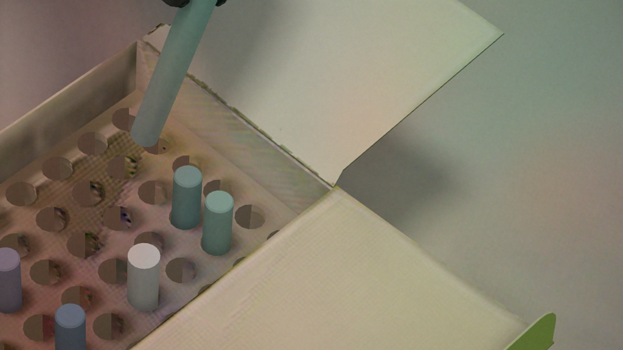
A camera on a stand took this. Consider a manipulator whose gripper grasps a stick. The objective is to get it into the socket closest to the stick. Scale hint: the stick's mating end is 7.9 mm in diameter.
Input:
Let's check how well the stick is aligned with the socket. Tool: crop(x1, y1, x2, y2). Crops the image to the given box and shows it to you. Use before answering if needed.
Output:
crop(30, 30, 240, 240)
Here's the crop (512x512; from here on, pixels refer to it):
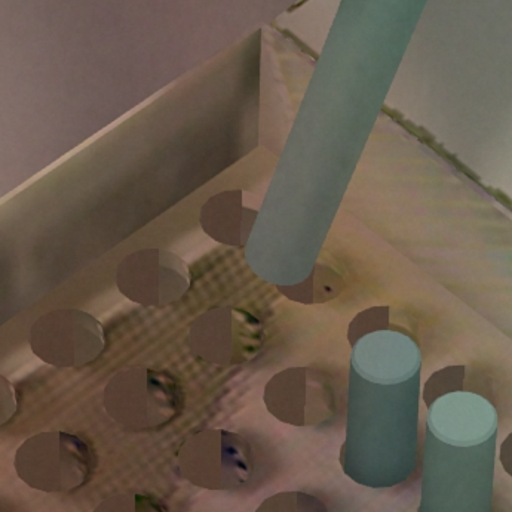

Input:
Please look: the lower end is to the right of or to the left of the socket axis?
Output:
left

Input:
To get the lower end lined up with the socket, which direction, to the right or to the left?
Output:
right

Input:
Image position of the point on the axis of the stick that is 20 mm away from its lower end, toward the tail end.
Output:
[323, 149]

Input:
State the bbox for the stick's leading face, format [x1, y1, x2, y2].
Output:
[243, 232, 311, 288]

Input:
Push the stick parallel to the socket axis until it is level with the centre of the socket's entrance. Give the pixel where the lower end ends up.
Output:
[274, 384]

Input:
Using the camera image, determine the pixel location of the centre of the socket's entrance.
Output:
[301, 396]

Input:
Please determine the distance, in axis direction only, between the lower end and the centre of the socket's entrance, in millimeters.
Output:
22.1

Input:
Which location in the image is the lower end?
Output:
[277, 260]

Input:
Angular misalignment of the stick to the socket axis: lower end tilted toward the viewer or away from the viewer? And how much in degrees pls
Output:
2 degrees away

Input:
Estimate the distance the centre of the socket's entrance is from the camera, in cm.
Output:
57.3 cm

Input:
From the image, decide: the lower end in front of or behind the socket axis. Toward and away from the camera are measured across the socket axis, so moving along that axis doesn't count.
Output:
behind

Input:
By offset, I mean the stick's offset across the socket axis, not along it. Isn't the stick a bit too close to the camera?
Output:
No

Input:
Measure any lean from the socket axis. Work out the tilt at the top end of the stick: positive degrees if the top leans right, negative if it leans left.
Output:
+13°

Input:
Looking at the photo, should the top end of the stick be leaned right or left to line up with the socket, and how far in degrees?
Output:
Left, 13°

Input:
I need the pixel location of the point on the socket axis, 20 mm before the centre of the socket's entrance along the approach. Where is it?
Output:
[305, 284]
